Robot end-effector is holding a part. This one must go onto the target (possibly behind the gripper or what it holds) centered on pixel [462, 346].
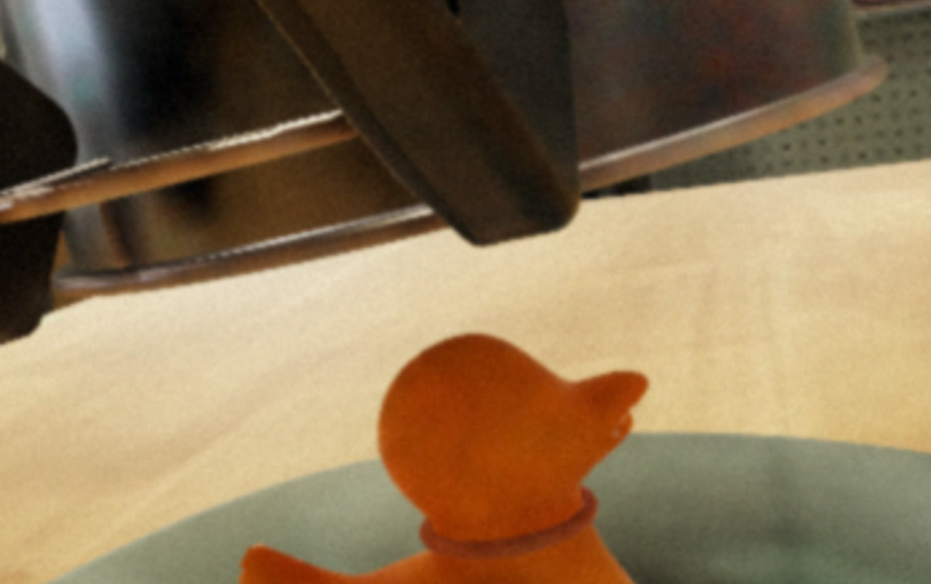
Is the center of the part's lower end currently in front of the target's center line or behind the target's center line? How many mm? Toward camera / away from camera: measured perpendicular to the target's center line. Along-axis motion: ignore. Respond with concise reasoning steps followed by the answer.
Bottom at (479, 171), target at (462, 346)
Gap along the axis ≈ 20.5 mm
Pushed straight on, it lands at (504, 339)
Its miss has a component of 1.0 px away from the viewer
Scale that way ≈ 1.78 px/mm
Offset = 1.0 / 1.78 = 0.6 mm
Answer: Behind, 0.6 mm

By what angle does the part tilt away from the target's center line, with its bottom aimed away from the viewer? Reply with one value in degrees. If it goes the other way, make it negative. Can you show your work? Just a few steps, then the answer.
If it were straight, the part would be seen about 86° from end-on
It's seen about 85° from end-on
Its upper end leans 86 - 85 = 1° toward the viewer, so its bottom points away from the viewer
Answer: 1

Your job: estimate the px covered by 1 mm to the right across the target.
8.4

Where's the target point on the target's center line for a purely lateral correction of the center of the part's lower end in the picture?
(436, 178)

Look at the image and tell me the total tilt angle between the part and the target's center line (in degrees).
7°
